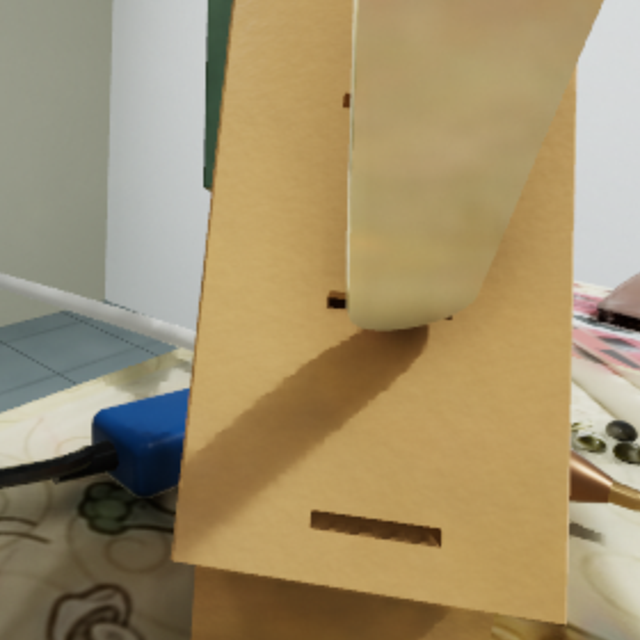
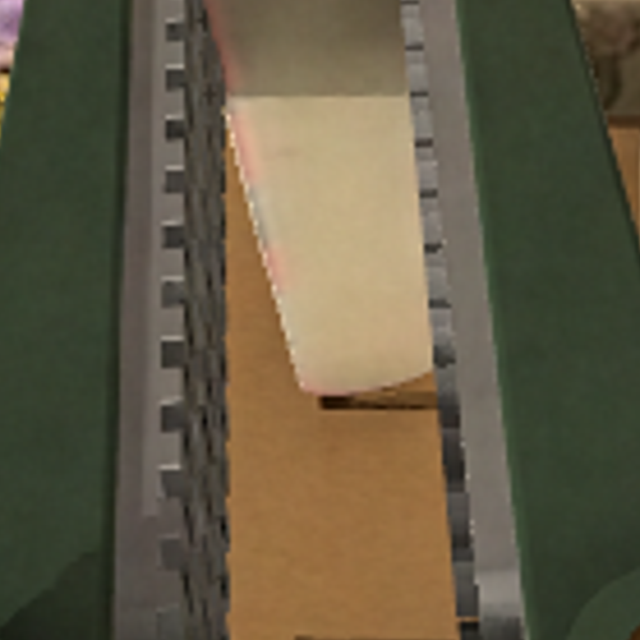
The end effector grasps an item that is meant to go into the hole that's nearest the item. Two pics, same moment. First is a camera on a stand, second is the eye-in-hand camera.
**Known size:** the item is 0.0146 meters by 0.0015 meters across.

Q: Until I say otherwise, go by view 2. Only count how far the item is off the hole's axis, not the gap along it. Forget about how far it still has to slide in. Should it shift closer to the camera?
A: Yes
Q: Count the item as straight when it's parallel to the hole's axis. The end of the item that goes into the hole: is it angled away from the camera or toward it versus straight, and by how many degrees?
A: Away from the camera, 19°
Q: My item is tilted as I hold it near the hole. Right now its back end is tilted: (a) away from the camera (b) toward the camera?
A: b
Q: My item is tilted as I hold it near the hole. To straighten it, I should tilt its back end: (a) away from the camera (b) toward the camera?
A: a
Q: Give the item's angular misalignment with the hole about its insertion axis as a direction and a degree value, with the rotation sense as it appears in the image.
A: anticlockwise 15 deg
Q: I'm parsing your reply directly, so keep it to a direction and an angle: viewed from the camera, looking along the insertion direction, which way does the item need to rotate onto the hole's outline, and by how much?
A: clockwise 15°
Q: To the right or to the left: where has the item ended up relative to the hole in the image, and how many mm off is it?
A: To the left, 2 mm
